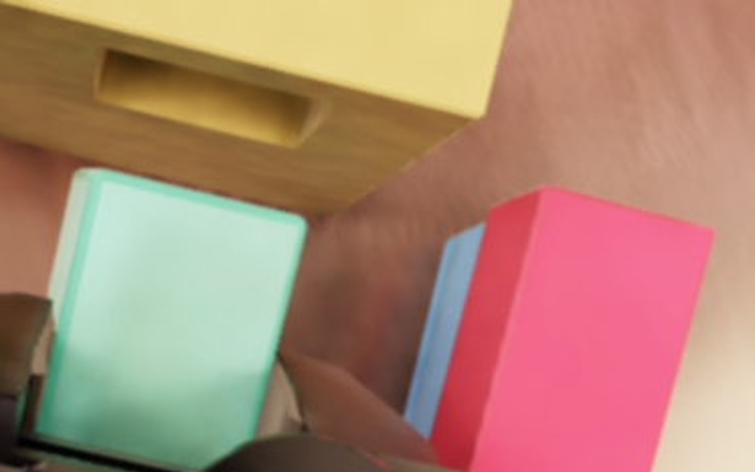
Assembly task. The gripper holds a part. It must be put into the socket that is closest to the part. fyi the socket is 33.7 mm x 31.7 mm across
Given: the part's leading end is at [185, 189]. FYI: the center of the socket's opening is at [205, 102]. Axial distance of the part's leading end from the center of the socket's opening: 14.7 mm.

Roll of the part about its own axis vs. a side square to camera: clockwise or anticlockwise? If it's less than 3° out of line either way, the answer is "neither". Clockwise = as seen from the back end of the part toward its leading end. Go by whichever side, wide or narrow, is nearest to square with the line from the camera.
Clockwise
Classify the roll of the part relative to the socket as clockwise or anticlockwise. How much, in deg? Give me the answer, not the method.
Clockwise, 8°
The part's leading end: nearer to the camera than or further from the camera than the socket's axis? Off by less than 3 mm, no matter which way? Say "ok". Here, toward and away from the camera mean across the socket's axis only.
Nearer
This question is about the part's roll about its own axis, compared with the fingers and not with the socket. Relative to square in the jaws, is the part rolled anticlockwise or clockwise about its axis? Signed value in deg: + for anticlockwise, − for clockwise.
-8
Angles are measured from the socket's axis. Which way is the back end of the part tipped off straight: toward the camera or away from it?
The back end is tipped away from the camera.
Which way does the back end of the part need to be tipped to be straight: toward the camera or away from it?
The back end needs to be tipped toward the camera.
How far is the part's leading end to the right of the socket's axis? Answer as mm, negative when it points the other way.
0.1
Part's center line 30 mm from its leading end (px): [136, 394]
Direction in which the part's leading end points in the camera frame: [0.23, -0.96, -0.17]
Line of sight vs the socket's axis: 76°
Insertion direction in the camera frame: [0.23, -0.97, -0.02]
